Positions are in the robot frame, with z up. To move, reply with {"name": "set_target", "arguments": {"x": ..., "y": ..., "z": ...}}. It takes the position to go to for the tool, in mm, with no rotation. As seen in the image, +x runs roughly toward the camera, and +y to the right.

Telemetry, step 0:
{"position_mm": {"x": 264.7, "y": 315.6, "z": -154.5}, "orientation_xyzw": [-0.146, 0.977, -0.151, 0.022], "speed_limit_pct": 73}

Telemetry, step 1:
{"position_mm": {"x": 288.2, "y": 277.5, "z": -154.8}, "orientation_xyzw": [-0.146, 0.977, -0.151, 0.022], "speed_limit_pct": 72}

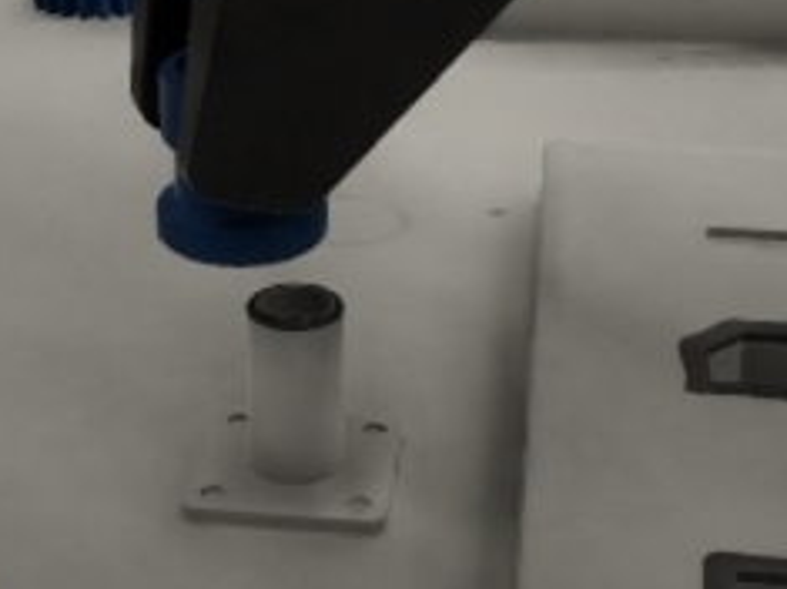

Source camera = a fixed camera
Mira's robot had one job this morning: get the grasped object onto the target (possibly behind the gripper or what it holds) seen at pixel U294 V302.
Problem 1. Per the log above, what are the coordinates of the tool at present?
{"x": 288.2, "y": 277.5, "z": -154.8}
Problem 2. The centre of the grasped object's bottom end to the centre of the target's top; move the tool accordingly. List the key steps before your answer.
Now at {"x": 288.2, "y": 277.5, "z": -154.8}
Move by {"x": 1.9, "y": 4.4, "z": -5.6}
x: 288.2 + 1.9 = 290.1
y: 277.5 + 4.4 = 281.9
z: -154.8 - 5.6 = -160.4
So: {"name": "set_target", "arguments": {"x": 290.1, "y": 281.9, "z": -160.4}}
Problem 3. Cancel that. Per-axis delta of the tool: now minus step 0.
{"x": 23.5, "y": -38.1, "z": -0.3}
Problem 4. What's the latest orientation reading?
[-0.146, 0.977, -0.151, 0.022]
